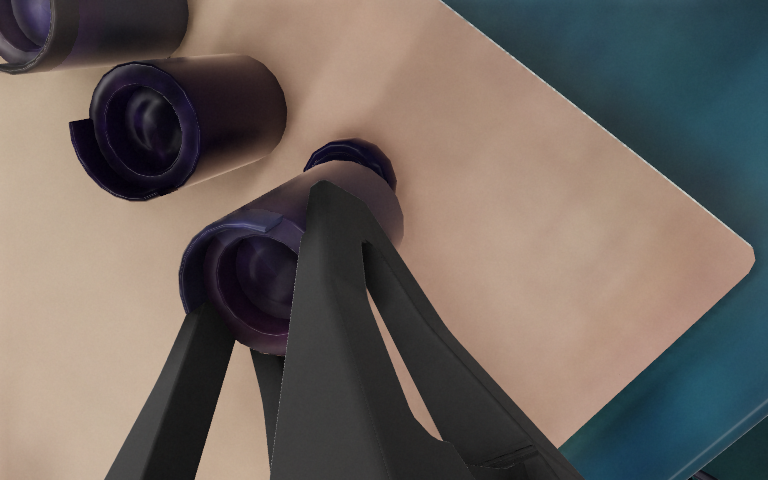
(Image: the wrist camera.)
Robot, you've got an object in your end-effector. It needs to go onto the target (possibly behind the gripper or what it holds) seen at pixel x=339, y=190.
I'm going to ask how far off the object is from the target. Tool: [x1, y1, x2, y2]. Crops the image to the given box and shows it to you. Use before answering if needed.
[190, 150, 450, 410]
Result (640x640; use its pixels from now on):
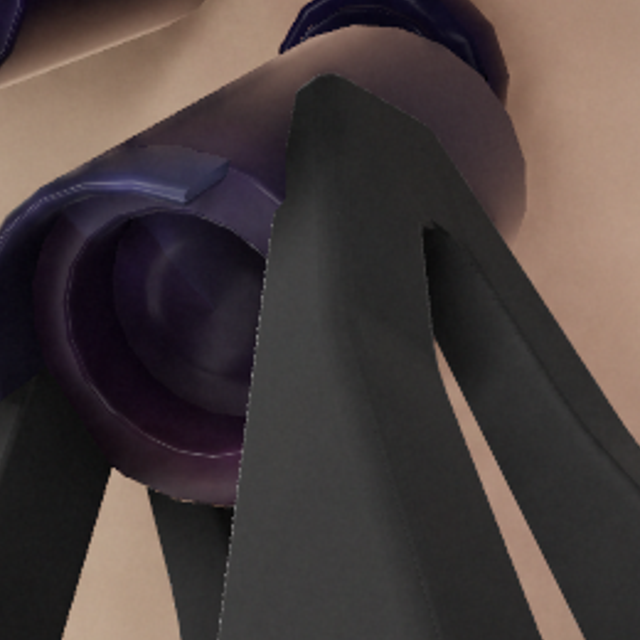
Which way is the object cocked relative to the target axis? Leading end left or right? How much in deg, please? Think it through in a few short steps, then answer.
Leading end at (384, 172)
30 mm back along its center line: (255, 276)
If it were straight, that would be at (253, 265)
The difference has a component of 1.8 px right
At about 10.78 px/mm, that's 1.8 / 10.78 = 0.2 mm
Its back end leans asin(0.2 / 30) = 0° that way
=> 0°
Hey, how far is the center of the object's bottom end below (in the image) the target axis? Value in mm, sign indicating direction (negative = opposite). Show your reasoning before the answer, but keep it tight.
Leading end at (384, 172), target at (367, 100)
Gap along the axis ≈ 10.3 mm
Pushed straight on, it lands at (420, 146)
Its miss has a component of 41.5 px down in the image
Scale that way ≈ 9.1 px/mm
Offset = 41.5 / 9.1 = 4.6 mm
=> 4.6
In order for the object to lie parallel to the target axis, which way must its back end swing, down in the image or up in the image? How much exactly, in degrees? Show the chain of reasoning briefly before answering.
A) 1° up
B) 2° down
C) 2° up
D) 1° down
Leading end at (384, 172)
30 mm back along its center line: (255, 276)
If it were straight, that would be at (253, 265)
The difference has a component of 10.9 px down in the image
At about 11.14 px/mm, that's 10.9 / 11.14 = 1.0 mm
Its back end leans asin(1.0 / 30) = 2° that way, so its leading end points up in the image
=> C
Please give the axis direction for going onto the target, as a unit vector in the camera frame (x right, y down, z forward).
[0.32, -0.29, 0.90]
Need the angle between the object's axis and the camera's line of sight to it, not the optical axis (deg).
28
